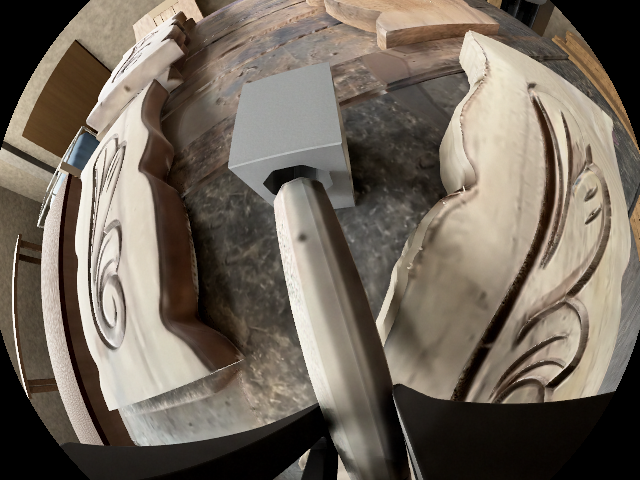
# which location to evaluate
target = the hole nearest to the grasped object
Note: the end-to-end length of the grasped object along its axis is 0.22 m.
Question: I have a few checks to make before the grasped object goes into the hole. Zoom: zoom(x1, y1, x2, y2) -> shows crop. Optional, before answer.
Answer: zoom(150, 70, 440, 360)
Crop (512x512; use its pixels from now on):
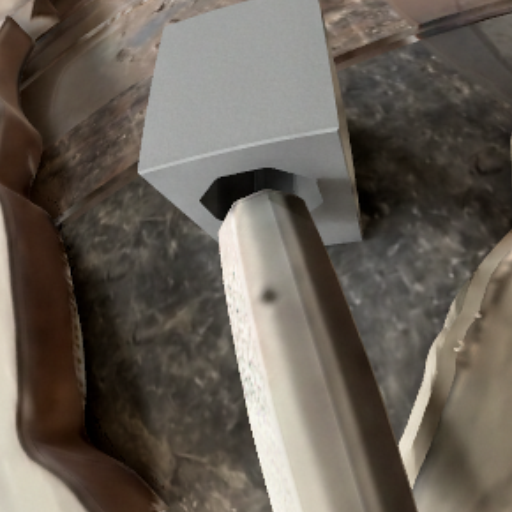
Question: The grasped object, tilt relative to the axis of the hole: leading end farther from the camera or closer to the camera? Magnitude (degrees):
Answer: farther, 15 degrees
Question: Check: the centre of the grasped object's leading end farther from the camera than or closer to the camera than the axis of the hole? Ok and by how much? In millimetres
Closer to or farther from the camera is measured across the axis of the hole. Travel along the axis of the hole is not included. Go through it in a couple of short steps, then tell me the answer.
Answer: Leading end at (263, 215), hole at (262, 200)
Gap along the axis ≈ 5.2 mm
Pushed straight in, it lands at (262, 197)
Its miss has a component of 3.6 px closer to the camera
Scale that way ≈ 1.84 px/mm
Offset = 3.6 / 1.84 = 2.0 mm
Answer: closer, 2.0 mm
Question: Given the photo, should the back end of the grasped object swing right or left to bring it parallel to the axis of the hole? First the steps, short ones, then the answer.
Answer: Leading end at (263, 215)
50 mm back along its center line: (319, 414)
If it were straight, that would be at (273, 425)
The difference has a component of 42.9 px right
At about 4.86 px/mm, that's 42.9 / 4.86 = 8.8 mm
Its back end leans asin(8.8 / 50) = 10° that way, so its leading end points left
Answer: left
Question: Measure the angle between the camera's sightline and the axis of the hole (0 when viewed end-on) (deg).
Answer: 62 degrees
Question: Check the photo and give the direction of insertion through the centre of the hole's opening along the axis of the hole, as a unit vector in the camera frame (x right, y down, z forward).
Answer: [-0.06, -0.97, 0.23]
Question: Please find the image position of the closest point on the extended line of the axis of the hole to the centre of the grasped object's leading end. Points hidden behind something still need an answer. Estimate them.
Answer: (262, 219)
